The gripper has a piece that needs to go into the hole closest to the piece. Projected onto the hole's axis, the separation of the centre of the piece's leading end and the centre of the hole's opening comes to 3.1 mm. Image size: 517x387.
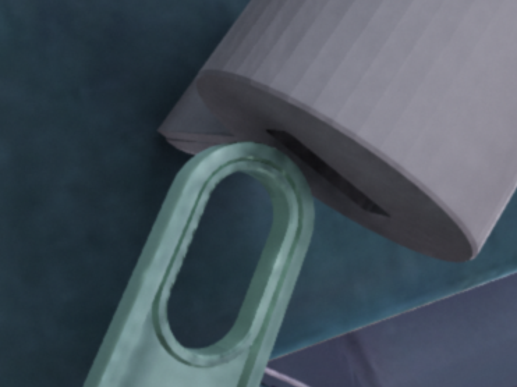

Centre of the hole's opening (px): [328, 173]
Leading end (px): [267, 148]
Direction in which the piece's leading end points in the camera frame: [0.35, -0.90, 0.25]
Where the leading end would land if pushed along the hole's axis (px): [279, 131]
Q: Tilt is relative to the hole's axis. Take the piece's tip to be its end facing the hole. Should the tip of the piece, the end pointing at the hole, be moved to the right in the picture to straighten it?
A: Yes
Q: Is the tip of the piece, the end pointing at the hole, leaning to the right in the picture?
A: No
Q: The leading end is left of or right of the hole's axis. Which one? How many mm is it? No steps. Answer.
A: 9 mm left
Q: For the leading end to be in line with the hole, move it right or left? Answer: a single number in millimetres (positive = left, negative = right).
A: -9
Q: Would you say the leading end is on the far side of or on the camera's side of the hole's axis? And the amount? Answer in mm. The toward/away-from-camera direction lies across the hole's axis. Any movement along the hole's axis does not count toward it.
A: 6 mm to the camera's side
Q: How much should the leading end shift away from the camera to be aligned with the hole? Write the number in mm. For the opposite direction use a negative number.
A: +6
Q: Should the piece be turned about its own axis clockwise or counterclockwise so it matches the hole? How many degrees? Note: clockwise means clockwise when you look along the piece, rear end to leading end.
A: 2° clockwise
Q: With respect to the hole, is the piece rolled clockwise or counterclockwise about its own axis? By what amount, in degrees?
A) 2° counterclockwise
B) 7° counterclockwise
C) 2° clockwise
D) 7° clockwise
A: A
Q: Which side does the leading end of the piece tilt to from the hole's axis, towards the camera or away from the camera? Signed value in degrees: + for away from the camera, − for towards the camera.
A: +2
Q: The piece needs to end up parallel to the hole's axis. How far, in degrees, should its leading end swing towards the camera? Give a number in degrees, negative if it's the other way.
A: +2
